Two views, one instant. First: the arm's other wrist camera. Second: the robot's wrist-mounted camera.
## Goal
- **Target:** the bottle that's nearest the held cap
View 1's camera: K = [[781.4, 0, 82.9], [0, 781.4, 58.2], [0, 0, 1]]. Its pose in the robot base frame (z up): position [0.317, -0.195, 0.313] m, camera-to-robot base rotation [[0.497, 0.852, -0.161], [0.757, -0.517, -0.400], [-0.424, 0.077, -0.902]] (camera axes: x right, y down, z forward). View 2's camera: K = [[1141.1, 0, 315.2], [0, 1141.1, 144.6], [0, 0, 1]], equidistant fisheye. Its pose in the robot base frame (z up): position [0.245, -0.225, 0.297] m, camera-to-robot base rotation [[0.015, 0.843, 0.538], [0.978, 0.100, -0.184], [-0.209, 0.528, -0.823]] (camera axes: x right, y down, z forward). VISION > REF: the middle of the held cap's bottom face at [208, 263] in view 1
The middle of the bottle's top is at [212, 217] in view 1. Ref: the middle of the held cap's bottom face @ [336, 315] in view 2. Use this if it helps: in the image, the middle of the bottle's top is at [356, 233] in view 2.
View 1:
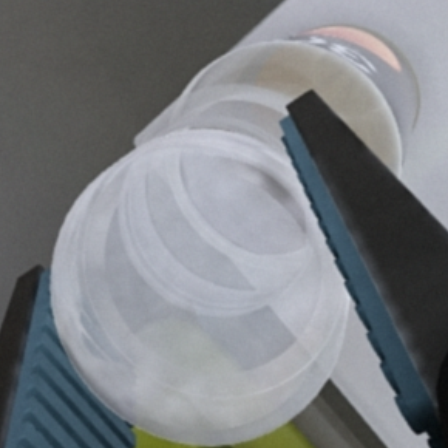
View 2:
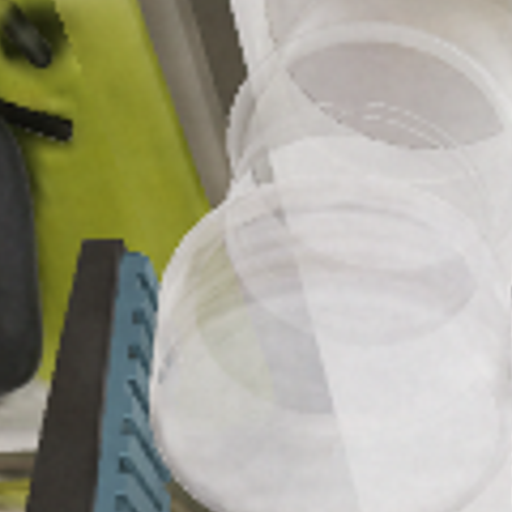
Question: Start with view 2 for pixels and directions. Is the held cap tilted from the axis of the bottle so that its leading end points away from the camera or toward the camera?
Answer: Away
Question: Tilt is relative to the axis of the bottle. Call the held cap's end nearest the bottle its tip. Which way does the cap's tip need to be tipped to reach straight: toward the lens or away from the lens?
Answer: Toward the lens, by 3.6°.
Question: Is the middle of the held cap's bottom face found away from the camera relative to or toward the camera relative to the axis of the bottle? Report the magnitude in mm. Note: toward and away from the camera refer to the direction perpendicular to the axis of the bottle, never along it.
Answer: Away, 5.0 mm
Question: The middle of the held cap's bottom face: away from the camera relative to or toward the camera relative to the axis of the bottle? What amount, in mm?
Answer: Away, 5.0 mm
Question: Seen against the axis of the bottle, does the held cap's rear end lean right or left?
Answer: Right
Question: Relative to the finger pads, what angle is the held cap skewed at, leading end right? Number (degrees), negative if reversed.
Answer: -1.1
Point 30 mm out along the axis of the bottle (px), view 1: [151, 275]
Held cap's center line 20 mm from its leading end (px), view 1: [188, 296]
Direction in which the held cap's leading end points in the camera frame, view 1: [0.29, 0.04, 0.96]
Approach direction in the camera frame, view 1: [0.42, -0.08, 0.90]
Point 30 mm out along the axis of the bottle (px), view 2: [303, 403]
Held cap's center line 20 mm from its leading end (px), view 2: [334, 435]
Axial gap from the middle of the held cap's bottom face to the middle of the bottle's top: 10.0 mm
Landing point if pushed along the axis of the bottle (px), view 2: [351, 264]
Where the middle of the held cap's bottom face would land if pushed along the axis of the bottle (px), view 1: [225, 245]
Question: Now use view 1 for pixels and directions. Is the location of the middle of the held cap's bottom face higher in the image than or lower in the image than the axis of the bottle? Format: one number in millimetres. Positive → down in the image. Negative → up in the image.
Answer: 4.5
